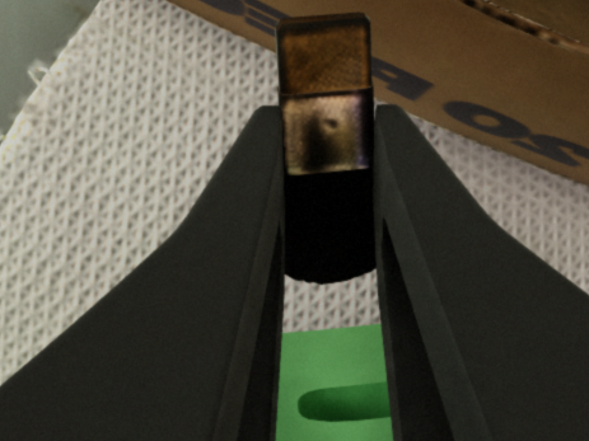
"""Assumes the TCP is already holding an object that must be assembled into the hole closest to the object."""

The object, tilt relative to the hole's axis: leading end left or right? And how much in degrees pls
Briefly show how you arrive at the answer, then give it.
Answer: Leading end at [333, 276]
30 mm back along its center line: [326, 95]
If it were straight, that would be at [332, 94]
The difference has a component of 5.8 px left
At about 7.72 px/mm, that's 5.8 / 7.72 = 0.8 mm
Its tail end leans asin(0.8 / 30) = 2° that way, so its leading end points right
Answer: Right, 2 degrees
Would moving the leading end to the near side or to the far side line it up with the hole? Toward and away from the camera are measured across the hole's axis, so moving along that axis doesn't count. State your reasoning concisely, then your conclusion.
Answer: Leading end at [333, 276], hole at [369, 401]
Gap along the axis ≈ 25.8 mm
Pushed straight in, it lands at [333, 395]
Its miss has a component of 5.7 px to the far side
Scale that way ≈ 4.21 px/mm
Offset = 5.7 / 4.21 = 1.4 mm
Answer: Near side
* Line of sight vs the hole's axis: 43 degrees
